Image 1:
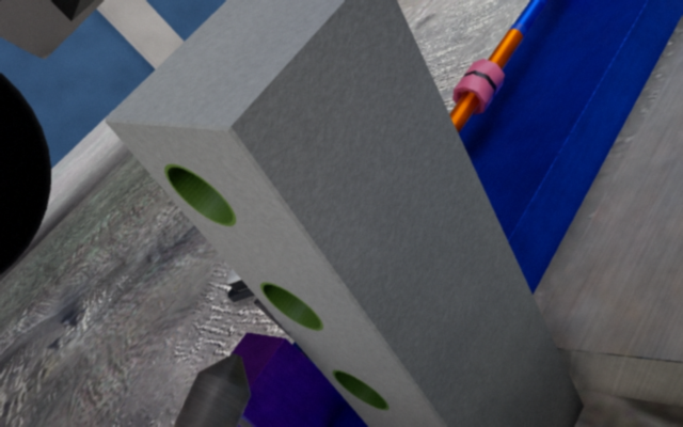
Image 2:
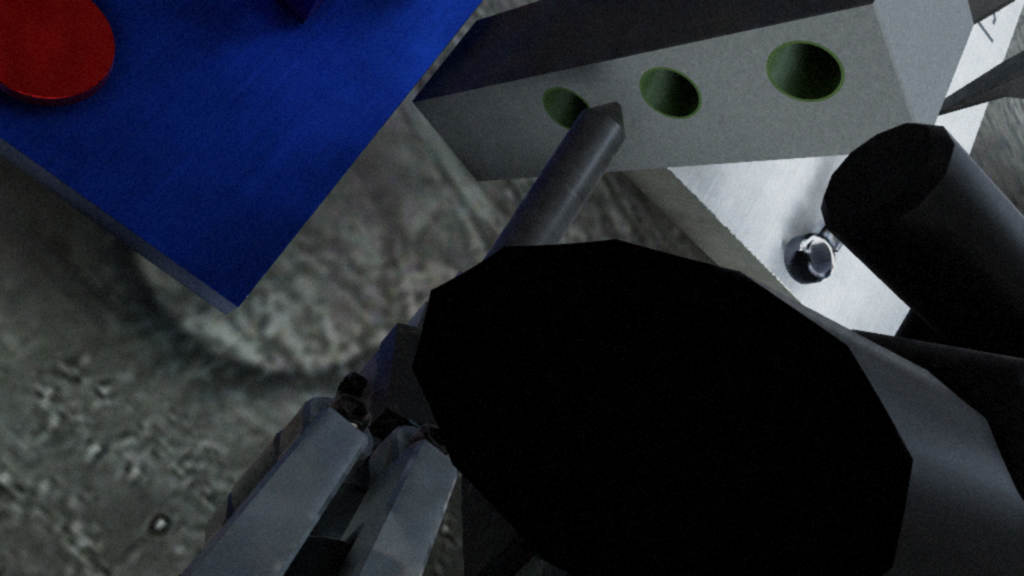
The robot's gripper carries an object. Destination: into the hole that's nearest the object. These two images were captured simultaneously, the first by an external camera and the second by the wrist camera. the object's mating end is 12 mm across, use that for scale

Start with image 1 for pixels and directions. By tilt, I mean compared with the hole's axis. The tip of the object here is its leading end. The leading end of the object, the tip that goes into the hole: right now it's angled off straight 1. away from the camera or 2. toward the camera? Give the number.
2
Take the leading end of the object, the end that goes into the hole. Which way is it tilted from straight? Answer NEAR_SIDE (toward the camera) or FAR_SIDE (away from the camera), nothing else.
NEAR_SIDE
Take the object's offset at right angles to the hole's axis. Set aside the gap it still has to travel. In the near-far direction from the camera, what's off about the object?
It's too far from the camera.
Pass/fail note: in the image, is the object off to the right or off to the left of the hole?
Off to the left
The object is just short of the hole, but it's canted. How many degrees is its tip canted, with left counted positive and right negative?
+13°
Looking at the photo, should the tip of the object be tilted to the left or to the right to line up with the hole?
To the right.
